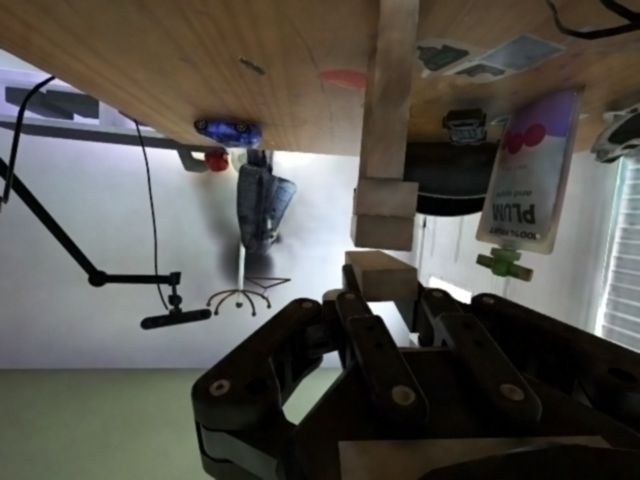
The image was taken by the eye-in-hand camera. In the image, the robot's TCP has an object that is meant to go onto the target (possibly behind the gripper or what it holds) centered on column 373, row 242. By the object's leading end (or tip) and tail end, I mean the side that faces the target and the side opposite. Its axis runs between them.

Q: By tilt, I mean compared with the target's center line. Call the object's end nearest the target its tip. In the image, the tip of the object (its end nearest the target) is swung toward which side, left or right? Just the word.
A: left
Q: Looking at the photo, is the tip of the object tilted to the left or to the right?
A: To the left.
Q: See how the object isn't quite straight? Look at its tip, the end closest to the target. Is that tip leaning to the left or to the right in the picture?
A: Left
